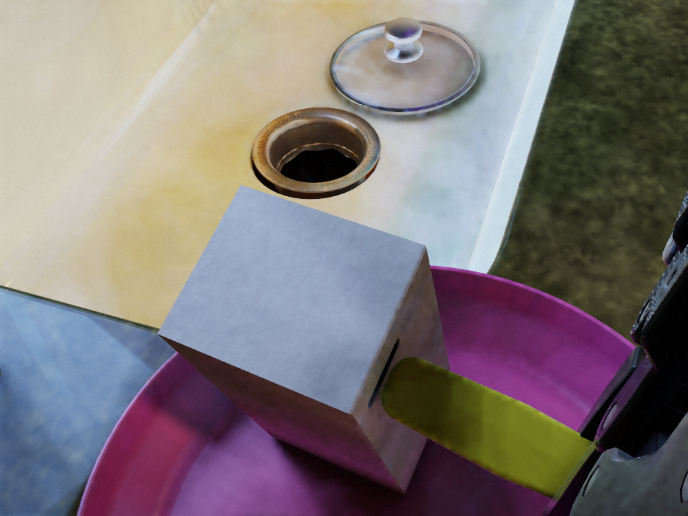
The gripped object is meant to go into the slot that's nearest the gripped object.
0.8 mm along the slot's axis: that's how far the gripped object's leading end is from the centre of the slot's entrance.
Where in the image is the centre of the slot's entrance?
[384, 372]
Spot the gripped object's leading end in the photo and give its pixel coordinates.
[387, 378]
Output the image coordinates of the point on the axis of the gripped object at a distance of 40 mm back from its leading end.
[561, 465]
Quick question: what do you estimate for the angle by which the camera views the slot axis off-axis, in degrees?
76°
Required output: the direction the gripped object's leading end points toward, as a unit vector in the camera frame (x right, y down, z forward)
[-0.88, -0.40, 0.26]
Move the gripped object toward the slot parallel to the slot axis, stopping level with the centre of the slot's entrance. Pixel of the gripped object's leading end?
[384, 377]
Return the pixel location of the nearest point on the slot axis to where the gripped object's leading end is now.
[387, 374]
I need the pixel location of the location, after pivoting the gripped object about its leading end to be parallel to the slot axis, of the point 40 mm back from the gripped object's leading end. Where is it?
[567, 449]
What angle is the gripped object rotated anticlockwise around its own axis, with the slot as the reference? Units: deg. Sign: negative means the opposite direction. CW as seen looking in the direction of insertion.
8
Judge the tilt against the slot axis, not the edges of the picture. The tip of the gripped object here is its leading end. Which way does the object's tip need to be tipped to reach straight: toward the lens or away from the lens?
Away from the lens, by 5°.
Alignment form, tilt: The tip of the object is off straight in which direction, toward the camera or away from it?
The tip is off straight by 5° toward the camera.
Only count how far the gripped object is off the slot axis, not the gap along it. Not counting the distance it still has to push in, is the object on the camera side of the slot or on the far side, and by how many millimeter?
On the far side, 1.5 mm.
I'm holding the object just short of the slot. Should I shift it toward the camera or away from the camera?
I should shift it toward the camera.
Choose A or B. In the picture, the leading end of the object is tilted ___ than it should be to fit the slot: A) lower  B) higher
B
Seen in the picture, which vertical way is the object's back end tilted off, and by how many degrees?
Down, 5°
